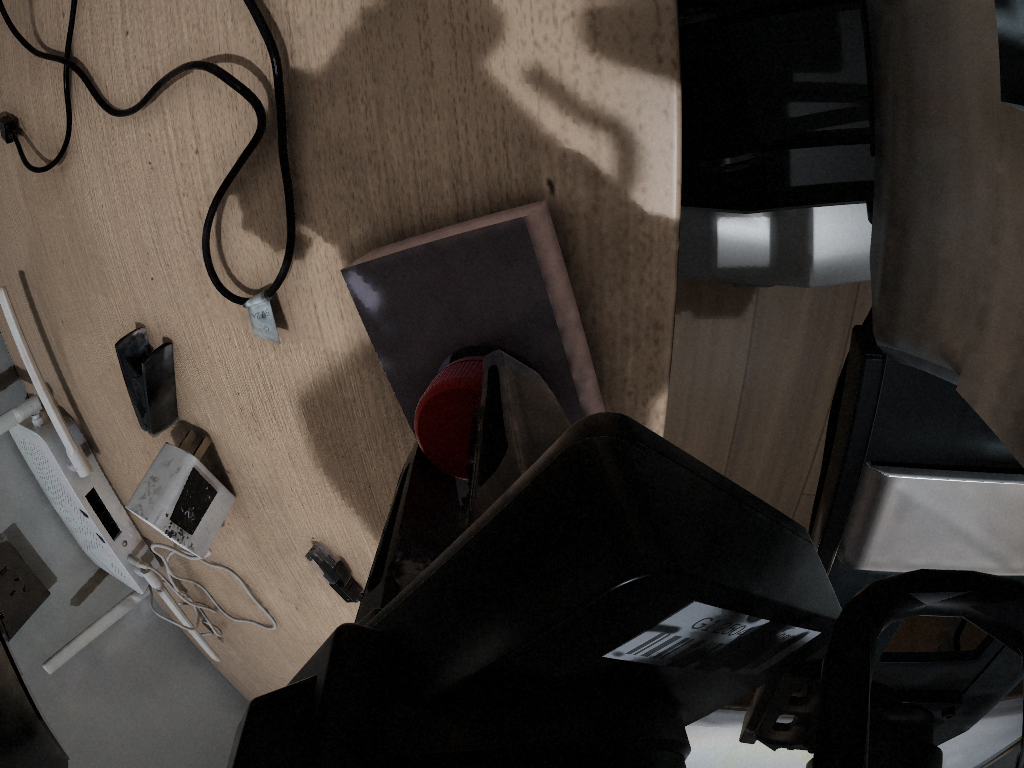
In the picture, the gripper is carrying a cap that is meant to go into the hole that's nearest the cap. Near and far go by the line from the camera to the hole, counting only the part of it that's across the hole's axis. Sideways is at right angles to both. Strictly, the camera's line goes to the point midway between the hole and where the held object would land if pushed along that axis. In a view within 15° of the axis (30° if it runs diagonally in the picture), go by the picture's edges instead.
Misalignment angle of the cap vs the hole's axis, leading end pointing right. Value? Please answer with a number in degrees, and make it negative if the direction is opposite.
-1.3
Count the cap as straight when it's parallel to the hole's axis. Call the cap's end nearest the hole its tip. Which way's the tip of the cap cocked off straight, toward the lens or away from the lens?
Away
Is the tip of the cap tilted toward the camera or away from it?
away
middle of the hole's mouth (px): [493, 400]
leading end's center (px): [481, 407]
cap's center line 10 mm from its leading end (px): [473, 423]
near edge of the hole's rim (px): [520, 355]
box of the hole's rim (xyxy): [435, 344, 554, 450]
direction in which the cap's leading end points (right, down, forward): [0.18, -0.38, 0.91]
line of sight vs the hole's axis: 38.9 deg
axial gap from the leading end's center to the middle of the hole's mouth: 5.0 mm
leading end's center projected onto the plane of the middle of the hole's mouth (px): [487, 397]
